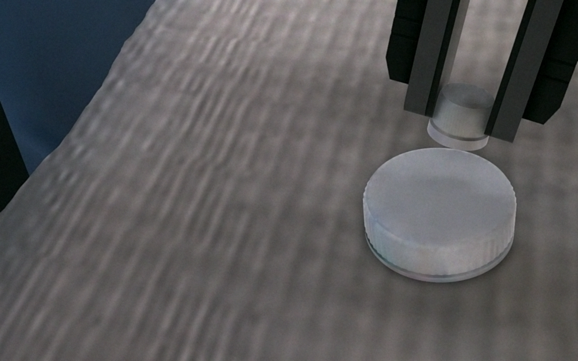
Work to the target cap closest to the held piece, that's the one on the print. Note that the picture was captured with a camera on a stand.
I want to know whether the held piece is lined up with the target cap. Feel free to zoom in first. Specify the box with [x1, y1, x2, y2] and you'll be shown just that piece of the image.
[228, 11, 578, 361]
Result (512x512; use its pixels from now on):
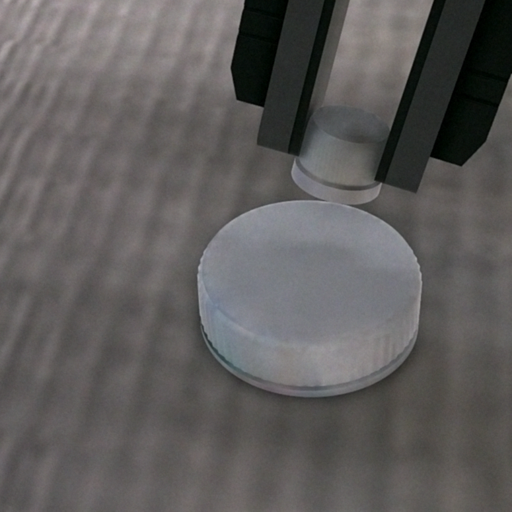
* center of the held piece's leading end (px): (335, 180)
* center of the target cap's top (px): (308, 265)
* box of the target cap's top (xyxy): [200, 198, 419, 342]
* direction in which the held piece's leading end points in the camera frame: [-0.12, 0.81, 0.57]
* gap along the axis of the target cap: 21.0 mm
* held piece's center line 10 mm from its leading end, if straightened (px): (337, 129)
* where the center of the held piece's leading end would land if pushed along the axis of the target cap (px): (331, 277)
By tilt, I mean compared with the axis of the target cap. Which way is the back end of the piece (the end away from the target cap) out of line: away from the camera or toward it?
Away from the camera
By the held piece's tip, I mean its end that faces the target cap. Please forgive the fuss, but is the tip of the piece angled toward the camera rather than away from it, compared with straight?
Yes
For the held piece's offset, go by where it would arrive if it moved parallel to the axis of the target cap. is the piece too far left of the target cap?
no
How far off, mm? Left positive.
-4.0 mm
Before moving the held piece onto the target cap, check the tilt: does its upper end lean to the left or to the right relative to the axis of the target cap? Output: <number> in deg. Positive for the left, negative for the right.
-11.1
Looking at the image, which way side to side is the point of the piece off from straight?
Left
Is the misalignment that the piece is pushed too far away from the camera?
No
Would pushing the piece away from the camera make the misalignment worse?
No
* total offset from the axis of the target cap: 4.8 mm
